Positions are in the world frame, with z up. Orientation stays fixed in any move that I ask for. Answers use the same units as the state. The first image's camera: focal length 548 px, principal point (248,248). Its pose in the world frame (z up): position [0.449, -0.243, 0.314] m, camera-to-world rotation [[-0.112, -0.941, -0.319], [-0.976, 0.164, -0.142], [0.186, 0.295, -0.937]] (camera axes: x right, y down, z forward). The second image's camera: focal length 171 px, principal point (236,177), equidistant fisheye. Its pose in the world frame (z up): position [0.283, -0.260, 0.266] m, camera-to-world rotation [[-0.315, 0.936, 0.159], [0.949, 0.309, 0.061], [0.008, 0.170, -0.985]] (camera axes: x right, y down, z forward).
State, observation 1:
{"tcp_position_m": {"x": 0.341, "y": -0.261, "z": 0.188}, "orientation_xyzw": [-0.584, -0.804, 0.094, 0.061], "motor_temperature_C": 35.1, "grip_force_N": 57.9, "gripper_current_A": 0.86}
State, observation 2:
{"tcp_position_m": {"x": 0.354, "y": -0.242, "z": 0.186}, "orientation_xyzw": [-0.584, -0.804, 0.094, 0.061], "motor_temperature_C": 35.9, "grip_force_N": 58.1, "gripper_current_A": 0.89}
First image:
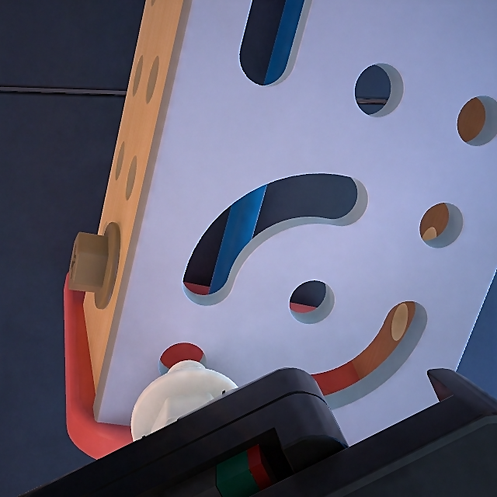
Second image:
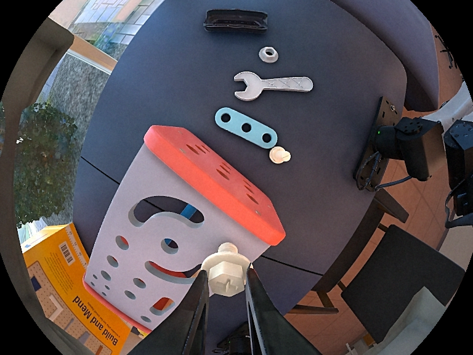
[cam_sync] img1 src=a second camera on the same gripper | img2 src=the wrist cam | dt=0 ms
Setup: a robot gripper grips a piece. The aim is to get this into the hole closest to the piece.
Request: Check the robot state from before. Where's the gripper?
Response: {"x": 0.354, "y": -0.242, "z": 0.186}
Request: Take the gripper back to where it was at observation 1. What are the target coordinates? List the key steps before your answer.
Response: Now at {"x": 0.354, "y": -0.242, "z": 0.186}
Move by {"x": -0.013, "y": -0.019, "z": 0.002}
x: 0.354 - 0.013 = 0.341
y: -0.242 - 0.019 = -0.261
z: 0.186 + 0.002 = 0.188
So: {"x": 0.341, "y": -0.261, "z": 0.188}
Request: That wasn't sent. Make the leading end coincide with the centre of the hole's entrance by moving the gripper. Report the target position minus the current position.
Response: {"x": 0.004, "y": 0.001, "z": -0.002}
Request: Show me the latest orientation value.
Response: [-0.584, -0.804, 0.094, 0.061]
